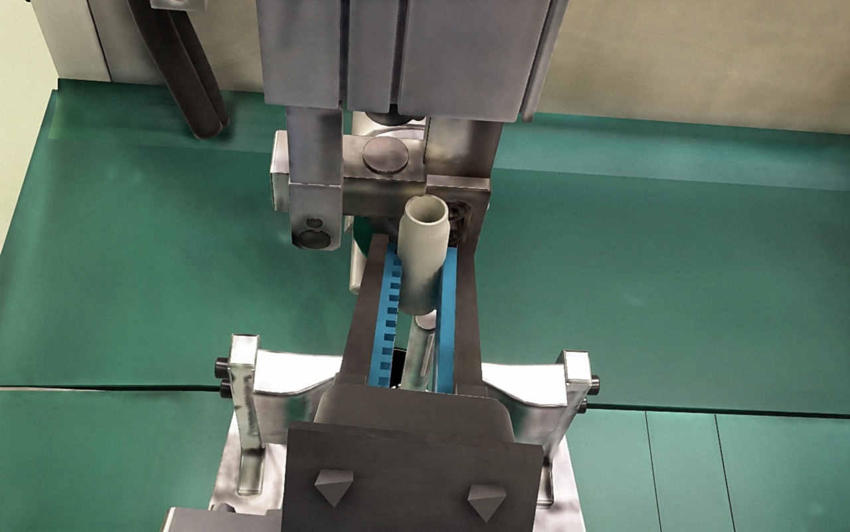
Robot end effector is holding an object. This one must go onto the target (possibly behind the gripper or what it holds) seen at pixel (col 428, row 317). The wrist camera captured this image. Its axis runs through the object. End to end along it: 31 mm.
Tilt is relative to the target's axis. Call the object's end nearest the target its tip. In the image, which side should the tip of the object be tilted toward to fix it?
Left
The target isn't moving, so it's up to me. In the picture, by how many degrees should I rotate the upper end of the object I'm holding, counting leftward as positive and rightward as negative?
-2°
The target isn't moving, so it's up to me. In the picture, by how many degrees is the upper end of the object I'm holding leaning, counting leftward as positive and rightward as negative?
2°
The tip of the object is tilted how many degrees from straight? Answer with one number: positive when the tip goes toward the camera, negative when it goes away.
+9°
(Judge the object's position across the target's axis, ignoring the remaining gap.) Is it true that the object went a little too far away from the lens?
Yes
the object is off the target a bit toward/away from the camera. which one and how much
away, 1 mm
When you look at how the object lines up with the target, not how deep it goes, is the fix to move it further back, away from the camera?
No
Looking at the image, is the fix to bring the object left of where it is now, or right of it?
The fix is to bring it right.
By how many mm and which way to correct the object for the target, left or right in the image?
4 mm right
